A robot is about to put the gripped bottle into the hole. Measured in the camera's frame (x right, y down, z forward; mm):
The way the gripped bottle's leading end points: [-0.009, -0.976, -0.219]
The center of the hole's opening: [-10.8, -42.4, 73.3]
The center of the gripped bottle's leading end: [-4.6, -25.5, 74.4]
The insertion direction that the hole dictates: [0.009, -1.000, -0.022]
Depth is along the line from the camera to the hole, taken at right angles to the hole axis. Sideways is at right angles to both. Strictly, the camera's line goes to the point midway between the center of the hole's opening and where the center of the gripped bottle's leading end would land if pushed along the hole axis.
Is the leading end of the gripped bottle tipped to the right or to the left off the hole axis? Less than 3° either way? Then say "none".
none
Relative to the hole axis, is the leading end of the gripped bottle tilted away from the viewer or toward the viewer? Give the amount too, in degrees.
toward, 11°
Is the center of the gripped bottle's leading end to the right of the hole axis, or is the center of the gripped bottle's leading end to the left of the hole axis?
right
